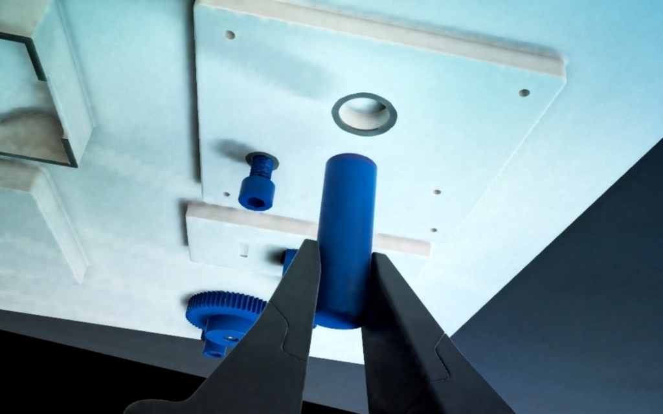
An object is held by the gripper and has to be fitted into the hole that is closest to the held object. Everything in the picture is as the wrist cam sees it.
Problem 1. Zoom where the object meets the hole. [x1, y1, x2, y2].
[180, 0, 530, 350]
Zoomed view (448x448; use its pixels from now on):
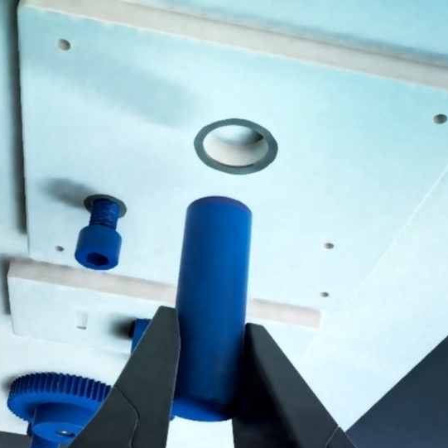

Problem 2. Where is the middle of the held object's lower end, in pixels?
[219, 213]

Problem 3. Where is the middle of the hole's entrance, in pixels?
[235, 147]

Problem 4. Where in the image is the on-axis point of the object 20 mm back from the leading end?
[212, 286]

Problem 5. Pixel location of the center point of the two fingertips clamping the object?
[213, 325]

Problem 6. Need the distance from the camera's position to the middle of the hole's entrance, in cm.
20.1 cm

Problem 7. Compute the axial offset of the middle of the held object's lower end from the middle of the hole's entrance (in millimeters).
23.6

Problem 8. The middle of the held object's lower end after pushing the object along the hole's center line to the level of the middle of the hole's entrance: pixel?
[227, 138]

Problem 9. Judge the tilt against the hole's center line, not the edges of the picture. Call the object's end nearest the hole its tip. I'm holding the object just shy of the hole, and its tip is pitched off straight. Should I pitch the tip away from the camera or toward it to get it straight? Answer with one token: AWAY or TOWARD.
AWAY

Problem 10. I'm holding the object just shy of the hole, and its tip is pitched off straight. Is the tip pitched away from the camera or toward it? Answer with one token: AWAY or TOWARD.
TOWARD

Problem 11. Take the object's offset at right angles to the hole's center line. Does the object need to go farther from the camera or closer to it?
Farther from the camera, by 3.4 mm.

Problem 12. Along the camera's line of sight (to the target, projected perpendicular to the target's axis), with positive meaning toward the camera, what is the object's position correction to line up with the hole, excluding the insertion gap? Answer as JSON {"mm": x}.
{"mm": -3.4}

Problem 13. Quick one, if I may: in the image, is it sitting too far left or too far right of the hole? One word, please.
left

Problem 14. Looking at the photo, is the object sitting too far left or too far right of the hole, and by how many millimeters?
Too far left, 2.3 mm

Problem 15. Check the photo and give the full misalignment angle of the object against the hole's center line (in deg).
3
